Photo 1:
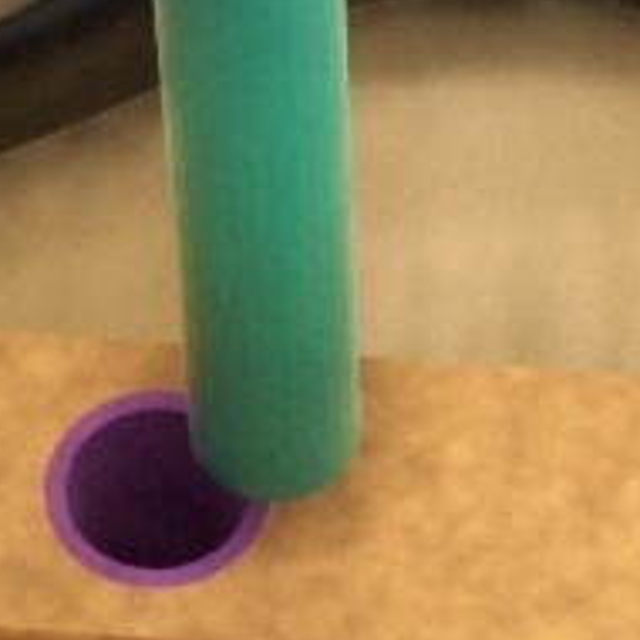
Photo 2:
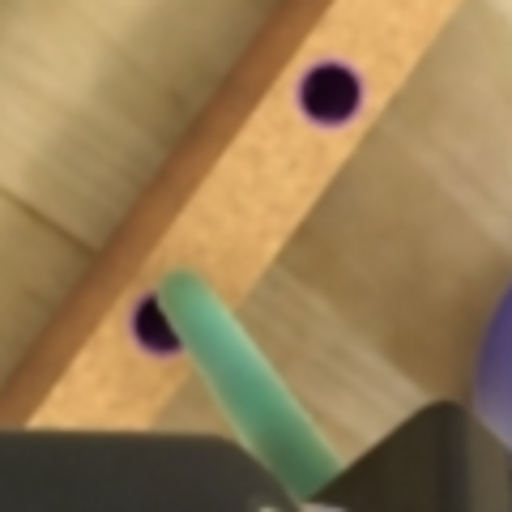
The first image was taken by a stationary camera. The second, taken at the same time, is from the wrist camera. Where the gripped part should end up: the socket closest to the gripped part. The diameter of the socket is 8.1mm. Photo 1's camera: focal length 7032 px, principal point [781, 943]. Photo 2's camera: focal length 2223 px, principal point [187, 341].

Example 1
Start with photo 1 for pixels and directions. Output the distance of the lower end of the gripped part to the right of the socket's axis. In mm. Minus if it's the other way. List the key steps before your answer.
Leading end at [275, 444], socket at [157, 488]
Gap along the axis ≈ 2.7 mm
Pushed straight in, it lands at [277, 474]
Its miss has a component of 120.7 px right
Scale that way ≈ 22.85 px/mm
Offset = 120.7 / 22.85 = 5.3 mm
Answer: 5.3
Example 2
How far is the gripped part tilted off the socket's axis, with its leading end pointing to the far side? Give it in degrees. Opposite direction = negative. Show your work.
If it were straight, the gripped part would be seen about 29° from end-on
It's seen about 29° from end-on
Its tail end leans 29 - 29 = 0°
Answer: 0
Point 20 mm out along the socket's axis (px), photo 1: [137, 256]
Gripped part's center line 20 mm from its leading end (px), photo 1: [262, 211]
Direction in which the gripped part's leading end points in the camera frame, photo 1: [-0.04, 0.41, 0.91]
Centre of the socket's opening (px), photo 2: [163, 322]
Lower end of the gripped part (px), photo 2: [181, 292]
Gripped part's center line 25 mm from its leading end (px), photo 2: [204, 326]
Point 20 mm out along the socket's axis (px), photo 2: [180, 350]
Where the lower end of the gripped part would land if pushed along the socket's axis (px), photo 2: [178, 289]
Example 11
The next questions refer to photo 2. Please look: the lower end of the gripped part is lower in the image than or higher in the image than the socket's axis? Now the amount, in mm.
Higher, 4.8 mm
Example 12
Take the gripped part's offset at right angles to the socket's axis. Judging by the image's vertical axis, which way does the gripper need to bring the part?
Down
